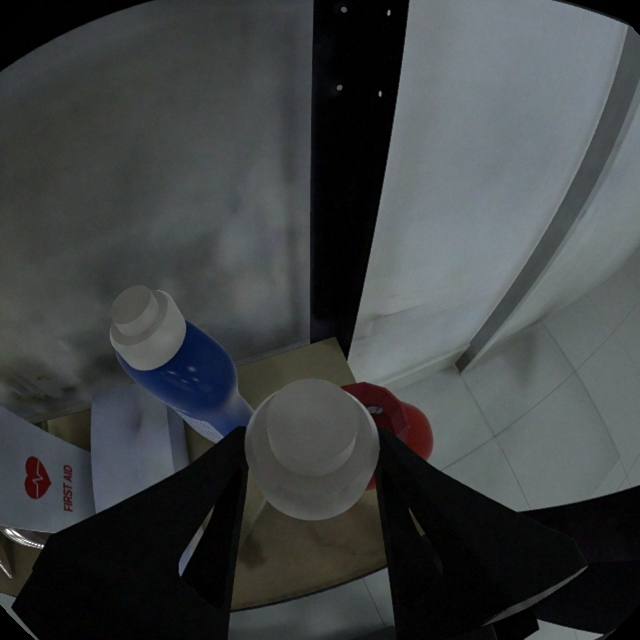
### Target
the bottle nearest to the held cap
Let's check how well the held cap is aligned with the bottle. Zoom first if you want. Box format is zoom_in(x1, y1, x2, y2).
zoom_in(190, 320, 510, 640)
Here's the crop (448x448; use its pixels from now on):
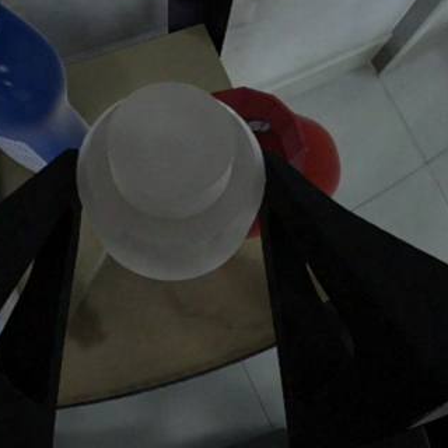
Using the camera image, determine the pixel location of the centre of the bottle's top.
(244, 146)
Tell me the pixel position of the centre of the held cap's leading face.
(170, 195)
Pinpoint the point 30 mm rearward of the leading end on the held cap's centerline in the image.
(170, 143)
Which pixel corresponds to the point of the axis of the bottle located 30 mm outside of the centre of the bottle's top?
(264, 113)
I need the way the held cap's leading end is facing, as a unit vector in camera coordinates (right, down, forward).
[-0.02, 0.75, 0.67]
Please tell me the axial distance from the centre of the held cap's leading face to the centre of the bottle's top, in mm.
10 mm
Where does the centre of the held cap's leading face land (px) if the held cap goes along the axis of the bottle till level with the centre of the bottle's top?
(170, 200)
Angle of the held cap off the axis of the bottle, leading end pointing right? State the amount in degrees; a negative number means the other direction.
0
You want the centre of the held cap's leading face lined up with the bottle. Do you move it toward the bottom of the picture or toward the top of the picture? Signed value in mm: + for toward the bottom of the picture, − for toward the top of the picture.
-17
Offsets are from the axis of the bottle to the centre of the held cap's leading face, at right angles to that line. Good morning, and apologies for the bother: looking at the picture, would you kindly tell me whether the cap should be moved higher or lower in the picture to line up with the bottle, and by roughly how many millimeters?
Higher, by 17 mm
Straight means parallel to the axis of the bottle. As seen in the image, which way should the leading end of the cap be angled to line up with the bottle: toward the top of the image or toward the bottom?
top
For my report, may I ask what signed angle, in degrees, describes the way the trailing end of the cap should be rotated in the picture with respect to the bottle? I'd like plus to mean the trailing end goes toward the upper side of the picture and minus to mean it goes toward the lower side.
-13°
